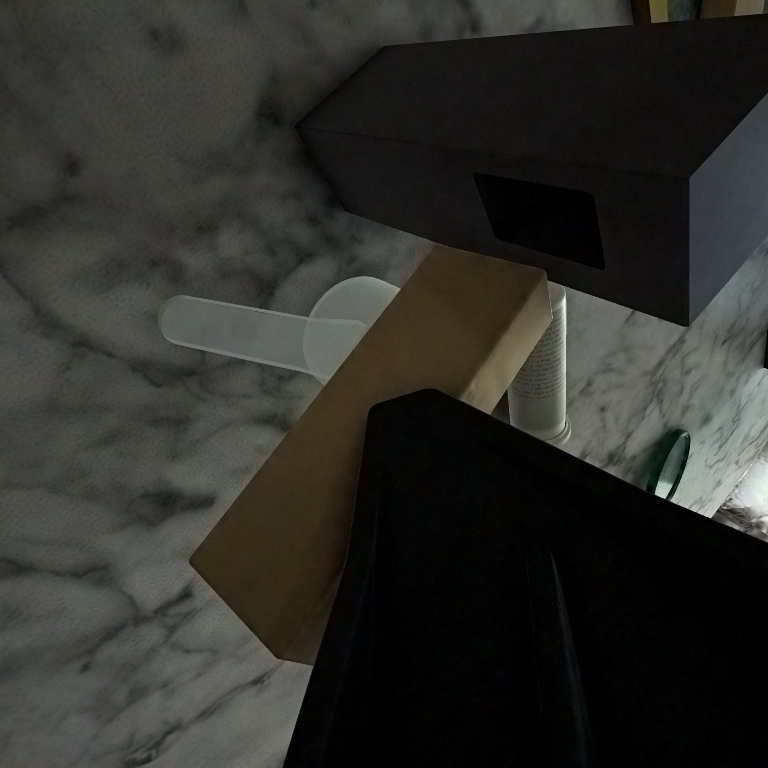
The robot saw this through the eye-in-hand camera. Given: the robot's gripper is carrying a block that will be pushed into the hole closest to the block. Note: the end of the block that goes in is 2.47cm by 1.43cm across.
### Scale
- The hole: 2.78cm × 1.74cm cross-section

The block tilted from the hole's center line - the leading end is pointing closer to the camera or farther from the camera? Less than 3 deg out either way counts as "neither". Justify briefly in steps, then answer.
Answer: If it were straight, the block would be seen about 65° from end-on
It's seen about 58° from end-on
Its rear end leans 65 - 58 = 7° closer to the camera, so its leading end points farther from the camera
Answer: Farther
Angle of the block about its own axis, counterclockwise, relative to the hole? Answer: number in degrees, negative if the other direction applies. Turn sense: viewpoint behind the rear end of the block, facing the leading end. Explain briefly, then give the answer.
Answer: Across its leading end, its midline runs from (444, 266) to (551, 294)
Matched to the hole, that would run from (446, 270) to (550, 289)
So it's rolled about 6° clockwise
Answer: -6
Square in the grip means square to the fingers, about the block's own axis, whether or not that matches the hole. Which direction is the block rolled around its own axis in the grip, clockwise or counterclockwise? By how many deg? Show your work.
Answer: Across its leading end, its midline runs from (444, 266) to (551, 294)
Square in the fingers, that would run from (447, 272) to (550, 288)
So it's rolled about 9° clockwise
Answer: Clockwise, 9 deg
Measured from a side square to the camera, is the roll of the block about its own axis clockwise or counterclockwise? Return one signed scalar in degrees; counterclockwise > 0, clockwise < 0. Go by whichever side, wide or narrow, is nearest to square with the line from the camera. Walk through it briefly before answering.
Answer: Across its leading end, its midline runs from (444, 266) to (551, 294)
Square to the camera, that would run from (444, 244) to (545, 314)
So it's rolled about 33° counterclockwise
Answer: 33
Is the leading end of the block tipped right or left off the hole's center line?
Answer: Left
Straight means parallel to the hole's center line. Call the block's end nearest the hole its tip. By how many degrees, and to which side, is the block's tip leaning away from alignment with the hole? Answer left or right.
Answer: 7 degrees, left
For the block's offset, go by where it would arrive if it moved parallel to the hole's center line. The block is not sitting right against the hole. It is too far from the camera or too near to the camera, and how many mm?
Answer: Too far from the camera, by 5.6 mm.
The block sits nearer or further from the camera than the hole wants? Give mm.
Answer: Further, 5.6 mm.
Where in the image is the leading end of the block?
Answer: (494, 279)
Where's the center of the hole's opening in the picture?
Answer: (536, 219)
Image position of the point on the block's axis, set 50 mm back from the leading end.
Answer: (345, 487)
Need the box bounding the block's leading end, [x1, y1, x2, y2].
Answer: [435, 241, 555, 318]
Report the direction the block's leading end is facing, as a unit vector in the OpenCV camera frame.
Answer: [0.57, -0.77, 0.27]
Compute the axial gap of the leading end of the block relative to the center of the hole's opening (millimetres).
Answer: 12.1 mm
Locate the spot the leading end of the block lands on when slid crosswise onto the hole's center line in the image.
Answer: (495, 261)
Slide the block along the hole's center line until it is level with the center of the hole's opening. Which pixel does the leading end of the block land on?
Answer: (533, 239)
